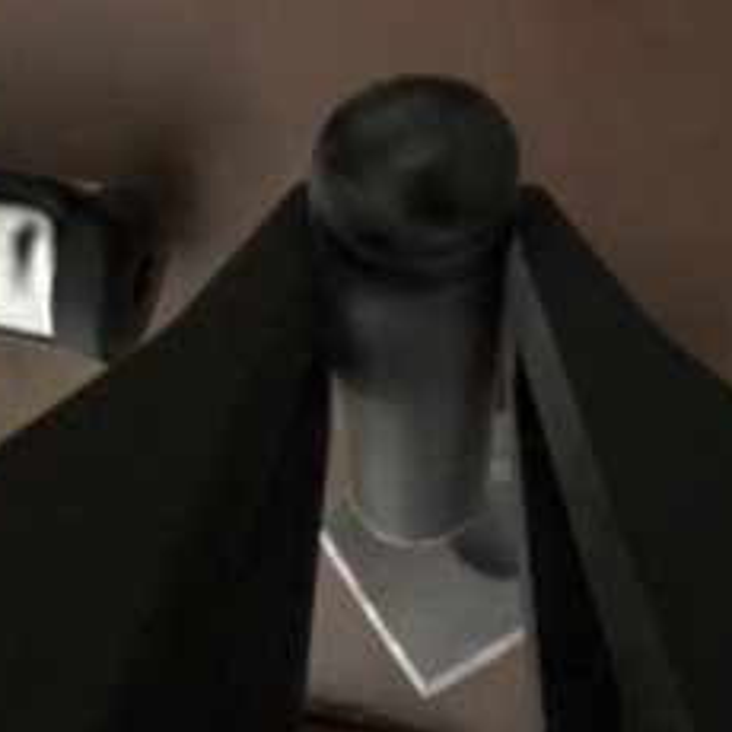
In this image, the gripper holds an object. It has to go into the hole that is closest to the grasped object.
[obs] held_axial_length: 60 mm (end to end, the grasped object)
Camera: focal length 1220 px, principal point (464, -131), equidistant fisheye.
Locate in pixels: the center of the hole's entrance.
(509, 518)
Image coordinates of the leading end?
(416, 497)
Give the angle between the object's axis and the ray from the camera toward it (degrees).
29.0
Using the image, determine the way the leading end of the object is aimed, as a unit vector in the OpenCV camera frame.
[-0.02, 0.85, 0.52]
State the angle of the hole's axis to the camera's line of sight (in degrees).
13.2
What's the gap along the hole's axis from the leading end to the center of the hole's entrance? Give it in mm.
Unclear when looking along the axis: about 22 to 40 mm. A look from the side would settle it.
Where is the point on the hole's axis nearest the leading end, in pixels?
(519, 473)
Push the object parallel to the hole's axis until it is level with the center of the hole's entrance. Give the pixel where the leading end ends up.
(420, 539)
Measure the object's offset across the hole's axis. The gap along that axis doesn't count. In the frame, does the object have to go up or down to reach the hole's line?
It has to go up in the frame.
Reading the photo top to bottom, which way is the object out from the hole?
Toward the bottom
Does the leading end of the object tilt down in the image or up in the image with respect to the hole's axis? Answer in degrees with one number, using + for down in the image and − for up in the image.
15.0
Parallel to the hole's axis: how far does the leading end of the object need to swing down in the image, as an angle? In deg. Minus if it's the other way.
-15.0
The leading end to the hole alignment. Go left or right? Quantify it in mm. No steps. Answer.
12 mm right
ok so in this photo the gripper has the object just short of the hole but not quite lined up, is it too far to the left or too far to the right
too far to the left
